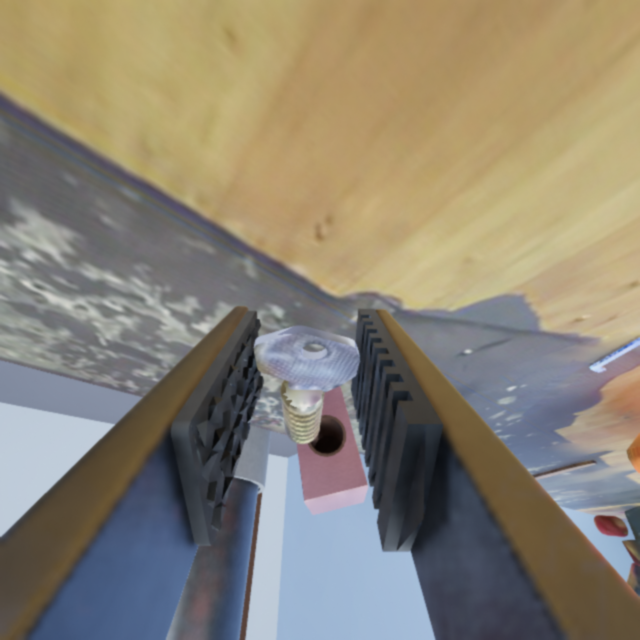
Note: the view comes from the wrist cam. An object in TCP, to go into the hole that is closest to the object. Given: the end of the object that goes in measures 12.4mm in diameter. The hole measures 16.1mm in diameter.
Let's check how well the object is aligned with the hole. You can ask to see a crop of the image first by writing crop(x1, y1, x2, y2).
crop(220, 370, 400, 550)
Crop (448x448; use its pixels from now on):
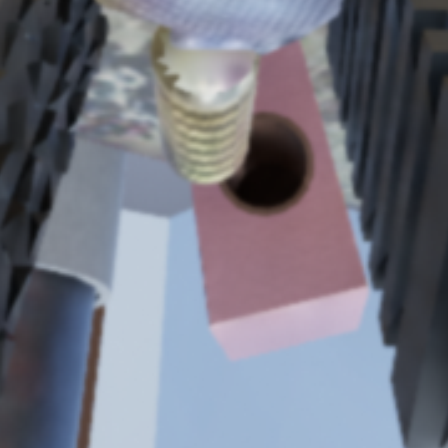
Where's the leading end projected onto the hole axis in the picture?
(252, 81)
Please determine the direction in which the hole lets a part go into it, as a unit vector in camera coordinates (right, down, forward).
[0.07, 0.67, 0.74]
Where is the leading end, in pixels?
(205, 141)
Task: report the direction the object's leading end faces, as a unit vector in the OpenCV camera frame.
[-0.05, 0.66, 0.75]
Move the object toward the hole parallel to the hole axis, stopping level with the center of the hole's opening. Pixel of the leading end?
(227, 212)
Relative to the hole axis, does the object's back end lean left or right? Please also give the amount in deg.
Right, 7°
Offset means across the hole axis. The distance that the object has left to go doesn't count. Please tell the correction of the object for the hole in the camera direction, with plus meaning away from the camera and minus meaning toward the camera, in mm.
+7.0 mm
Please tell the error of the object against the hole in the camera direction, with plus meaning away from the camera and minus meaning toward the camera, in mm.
-7.0 mm
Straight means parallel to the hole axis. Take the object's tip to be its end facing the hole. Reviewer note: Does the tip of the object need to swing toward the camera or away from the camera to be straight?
The tip needs to swing 2° toward the camera.
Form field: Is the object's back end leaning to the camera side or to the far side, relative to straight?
The back end leans 2° to the camera side.
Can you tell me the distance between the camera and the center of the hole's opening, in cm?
13.6 cm
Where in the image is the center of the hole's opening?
(264, 161)
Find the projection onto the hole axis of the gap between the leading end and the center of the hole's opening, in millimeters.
33.6 mm
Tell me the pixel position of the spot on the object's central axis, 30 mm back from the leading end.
(205, 40)
